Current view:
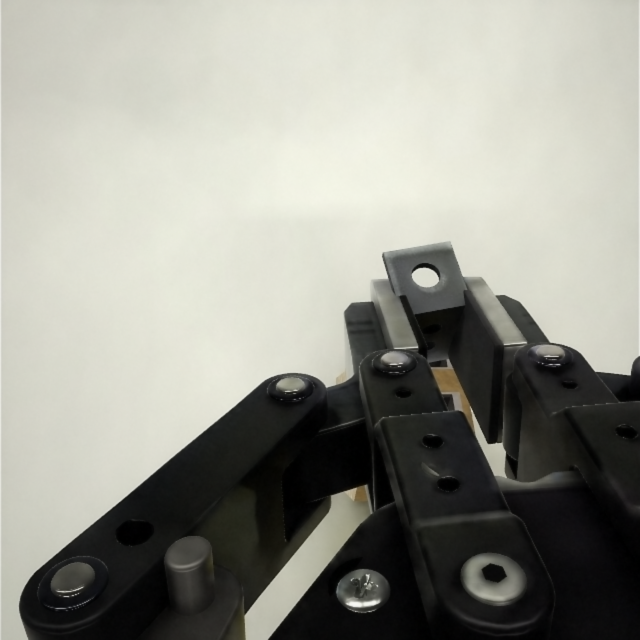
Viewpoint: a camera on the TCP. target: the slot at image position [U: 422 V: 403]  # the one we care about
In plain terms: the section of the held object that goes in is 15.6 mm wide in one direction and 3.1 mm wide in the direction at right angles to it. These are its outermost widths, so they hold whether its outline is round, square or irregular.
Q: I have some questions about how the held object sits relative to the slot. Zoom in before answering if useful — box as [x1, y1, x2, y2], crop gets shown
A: [280, 240, 560, 520]
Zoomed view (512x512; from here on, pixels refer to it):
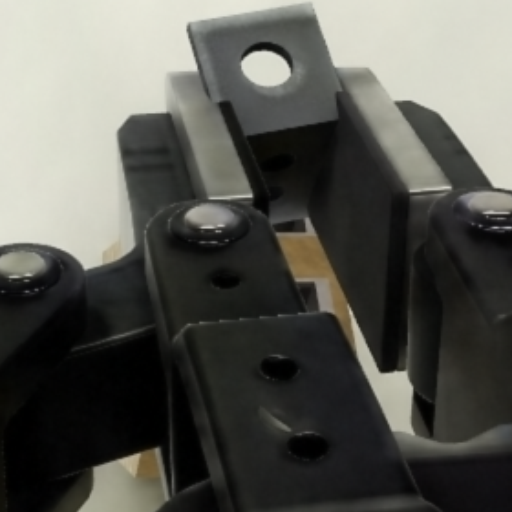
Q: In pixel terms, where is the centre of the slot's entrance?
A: x=259, y=298
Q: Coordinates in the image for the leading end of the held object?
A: x=255, y=217
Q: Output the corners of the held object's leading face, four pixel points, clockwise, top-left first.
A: x=195, y=217, x=307, y=196, x=314, y=216, x=201, y=237
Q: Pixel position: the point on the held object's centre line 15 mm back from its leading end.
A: x=270, y=164
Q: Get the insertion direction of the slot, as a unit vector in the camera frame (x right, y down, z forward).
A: [-0.05, 0.58, 0.81]
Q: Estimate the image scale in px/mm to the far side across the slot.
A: 5.6
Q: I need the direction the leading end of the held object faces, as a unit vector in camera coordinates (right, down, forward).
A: [-0.01, 0.48, 0.88]
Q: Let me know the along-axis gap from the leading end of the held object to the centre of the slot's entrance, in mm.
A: 30
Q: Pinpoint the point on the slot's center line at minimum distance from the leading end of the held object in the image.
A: x=294, y=191
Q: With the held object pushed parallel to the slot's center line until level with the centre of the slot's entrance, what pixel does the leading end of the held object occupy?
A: x=224, y=322
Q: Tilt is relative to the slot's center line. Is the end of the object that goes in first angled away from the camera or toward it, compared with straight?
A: away
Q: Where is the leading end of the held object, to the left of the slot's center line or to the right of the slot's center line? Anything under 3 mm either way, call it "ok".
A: Left
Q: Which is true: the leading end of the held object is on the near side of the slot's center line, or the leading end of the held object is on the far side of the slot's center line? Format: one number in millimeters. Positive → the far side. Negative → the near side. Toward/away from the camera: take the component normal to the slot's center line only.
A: -6
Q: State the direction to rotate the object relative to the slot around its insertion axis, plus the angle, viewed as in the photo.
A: clockwise, 9.5°
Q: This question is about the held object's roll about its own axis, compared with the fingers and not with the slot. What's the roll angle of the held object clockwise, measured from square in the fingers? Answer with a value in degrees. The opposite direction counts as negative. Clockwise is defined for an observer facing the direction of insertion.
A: -7.5
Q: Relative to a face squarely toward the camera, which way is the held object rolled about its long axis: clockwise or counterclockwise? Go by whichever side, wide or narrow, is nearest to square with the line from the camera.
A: Counterclockwise
